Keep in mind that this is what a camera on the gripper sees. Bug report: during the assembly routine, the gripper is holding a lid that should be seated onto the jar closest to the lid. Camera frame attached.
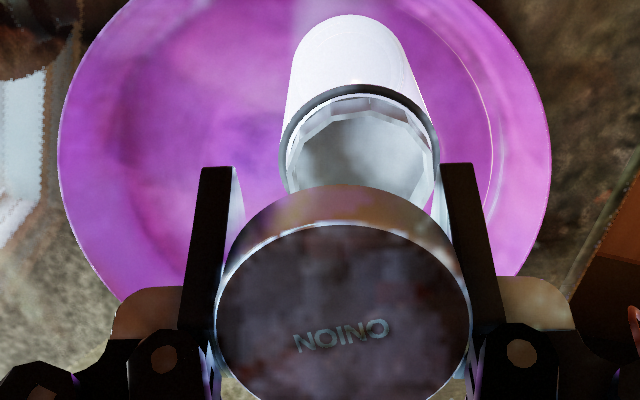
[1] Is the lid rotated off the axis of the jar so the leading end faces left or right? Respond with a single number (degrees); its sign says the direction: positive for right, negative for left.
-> 1
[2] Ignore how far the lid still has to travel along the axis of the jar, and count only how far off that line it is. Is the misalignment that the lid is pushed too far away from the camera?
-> No
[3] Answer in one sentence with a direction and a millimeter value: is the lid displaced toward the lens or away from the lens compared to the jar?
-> It is displaced 2.9 mm toward the lens.
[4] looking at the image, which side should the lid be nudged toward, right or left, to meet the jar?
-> right
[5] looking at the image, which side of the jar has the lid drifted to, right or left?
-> left
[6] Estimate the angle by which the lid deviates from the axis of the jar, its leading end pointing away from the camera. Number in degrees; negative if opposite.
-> 1
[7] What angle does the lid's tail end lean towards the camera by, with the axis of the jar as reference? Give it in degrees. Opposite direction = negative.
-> 1
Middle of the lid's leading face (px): [341, 288]
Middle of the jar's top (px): [360, 180]
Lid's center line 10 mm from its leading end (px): [341, 324]
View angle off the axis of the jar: 27°
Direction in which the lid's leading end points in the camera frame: [0.03, -0.47, 0.88]
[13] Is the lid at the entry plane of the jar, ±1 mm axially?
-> No
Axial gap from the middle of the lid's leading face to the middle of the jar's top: 48.2 mm
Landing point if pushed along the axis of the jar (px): [337, 171]
